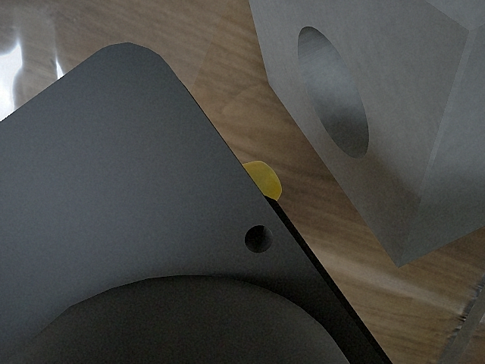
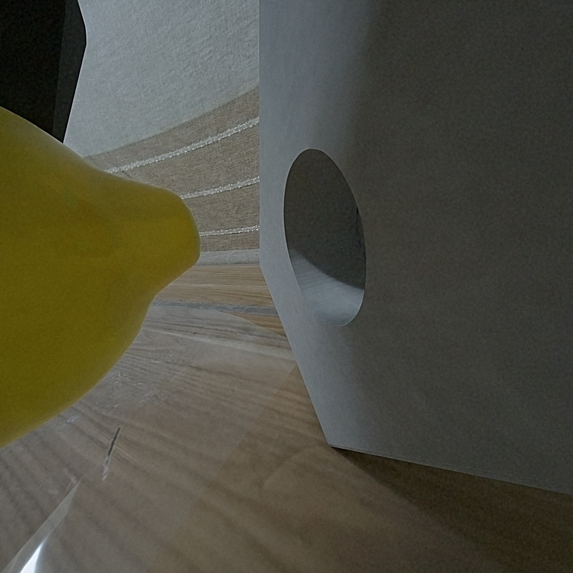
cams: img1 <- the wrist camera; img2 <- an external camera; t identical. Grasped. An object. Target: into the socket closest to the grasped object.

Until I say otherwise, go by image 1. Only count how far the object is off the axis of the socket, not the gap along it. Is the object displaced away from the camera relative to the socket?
No

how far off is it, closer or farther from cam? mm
closer, 9 mm

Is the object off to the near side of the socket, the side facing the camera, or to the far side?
near

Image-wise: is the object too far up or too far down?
Too far down

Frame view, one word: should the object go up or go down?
up

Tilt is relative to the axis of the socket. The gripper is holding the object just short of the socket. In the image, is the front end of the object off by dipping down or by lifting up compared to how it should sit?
up

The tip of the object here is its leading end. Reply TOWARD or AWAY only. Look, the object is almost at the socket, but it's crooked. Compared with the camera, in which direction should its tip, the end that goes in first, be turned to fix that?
AWAY
